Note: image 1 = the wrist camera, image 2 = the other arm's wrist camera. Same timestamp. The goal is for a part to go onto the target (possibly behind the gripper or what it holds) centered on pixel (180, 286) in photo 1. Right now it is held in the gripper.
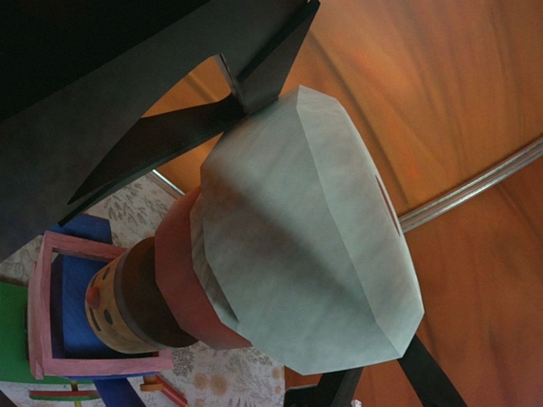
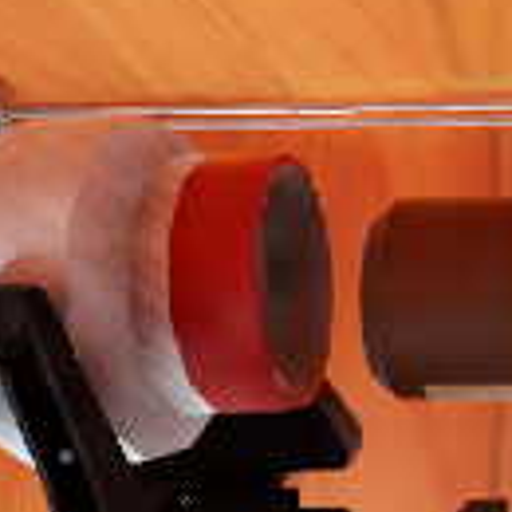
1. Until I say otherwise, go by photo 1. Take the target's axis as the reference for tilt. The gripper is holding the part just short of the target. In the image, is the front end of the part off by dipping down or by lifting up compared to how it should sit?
up
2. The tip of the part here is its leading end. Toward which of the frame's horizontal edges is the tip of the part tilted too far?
Toward the top edge
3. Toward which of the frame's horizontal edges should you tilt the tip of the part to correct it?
Toward the bottom edge
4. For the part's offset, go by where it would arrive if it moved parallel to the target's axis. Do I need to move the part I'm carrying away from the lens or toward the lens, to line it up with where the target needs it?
I need to move it toward the lens.
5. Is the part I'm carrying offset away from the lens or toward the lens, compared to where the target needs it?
It's offset away from the lens.
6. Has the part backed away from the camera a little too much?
Yes
